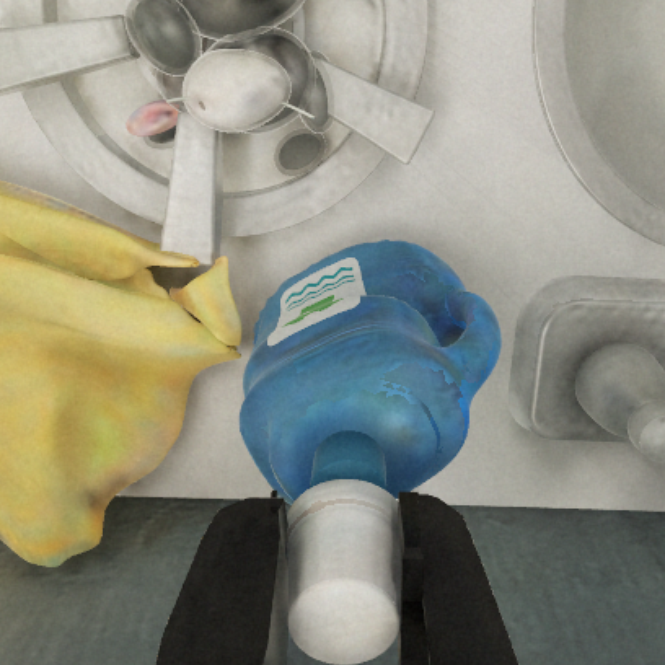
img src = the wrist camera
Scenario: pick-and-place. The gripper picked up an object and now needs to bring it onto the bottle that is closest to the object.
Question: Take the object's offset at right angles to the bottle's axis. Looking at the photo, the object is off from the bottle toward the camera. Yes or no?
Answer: No
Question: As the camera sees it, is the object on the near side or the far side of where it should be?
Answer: the far side
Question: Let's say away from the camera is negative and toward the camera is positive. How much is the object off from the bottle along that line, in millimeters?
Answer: -7.1 mm
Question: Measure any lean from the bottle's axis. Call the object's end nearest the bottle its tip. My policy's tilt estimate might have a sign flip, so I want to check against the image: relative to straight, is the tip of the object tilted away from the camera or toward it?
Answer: The tip is tilted toward the camera.
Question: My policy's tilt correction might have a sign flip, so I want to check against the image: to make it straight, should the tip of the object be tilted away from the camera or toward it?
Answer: The tip should be tilted away from the camera.
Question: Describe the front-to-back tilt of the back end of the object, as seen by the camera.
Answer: Leaning away from the camera
